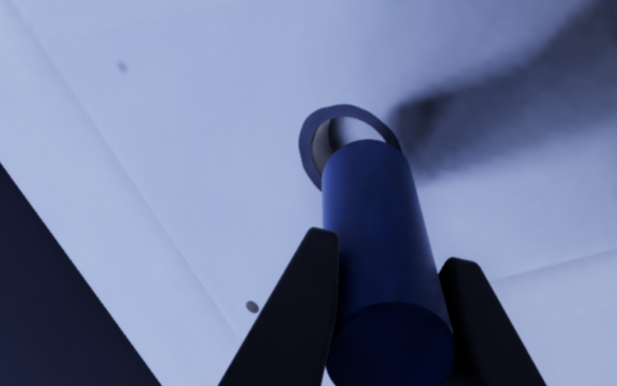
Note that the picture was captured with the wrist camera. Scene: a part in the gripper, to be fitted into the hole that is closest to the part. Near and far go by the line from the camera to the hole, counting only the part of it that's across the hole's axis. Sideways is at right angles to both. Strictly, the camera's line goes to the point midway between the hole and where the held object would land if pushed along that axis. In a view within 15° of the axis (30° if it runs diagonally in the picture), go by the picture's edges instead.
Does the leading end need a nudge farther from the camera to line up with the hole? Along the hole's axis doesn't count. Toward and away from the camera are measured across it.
Yes
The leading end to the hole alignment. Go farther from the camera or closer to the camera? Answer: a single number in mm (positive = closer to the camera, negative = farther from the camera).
-5.6
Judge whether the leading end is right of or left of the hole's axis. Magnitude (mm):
Right, 4.8 mm
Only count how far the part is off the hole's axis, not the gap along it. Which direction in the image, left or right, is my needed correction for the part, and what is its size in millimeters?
Left, 4.8 mm
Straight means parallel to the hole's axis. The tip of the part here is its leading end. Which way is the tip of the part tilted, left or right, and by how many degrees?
Left, 18 degrees
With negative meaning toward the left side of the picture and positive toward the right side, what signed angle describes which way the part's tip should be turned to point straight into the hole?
+18°
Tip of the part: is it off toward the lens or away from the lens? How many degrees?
Away from the lens, 19°
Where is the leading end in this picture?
(366, 180)
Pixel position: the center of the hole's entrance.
(351, 158)
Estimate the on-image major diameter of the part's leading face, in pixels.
90 px
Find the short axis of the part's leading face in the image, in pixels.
81 px
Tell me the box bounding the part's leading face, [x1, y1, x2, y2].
[321, 138, 411, 219]
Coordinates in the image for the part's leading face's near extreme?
(392, 144)
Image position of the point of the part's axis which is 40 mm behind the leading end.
(383, 312)
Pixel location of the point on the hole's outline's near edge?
(375, 129)
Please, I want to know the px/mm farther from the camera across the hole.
4.3
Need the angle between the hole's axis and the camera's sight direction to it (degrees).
36°
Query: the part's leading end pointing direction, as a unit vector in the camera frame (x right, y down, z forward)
[-0.04, -0.46, 0.89]
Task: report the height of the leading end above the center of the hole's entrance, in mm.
9.4 mm
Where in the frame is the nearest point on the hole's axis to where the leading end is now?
(330, 180)
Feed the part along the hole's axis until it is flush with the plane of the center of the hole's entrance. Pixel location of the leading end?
(386, 157)
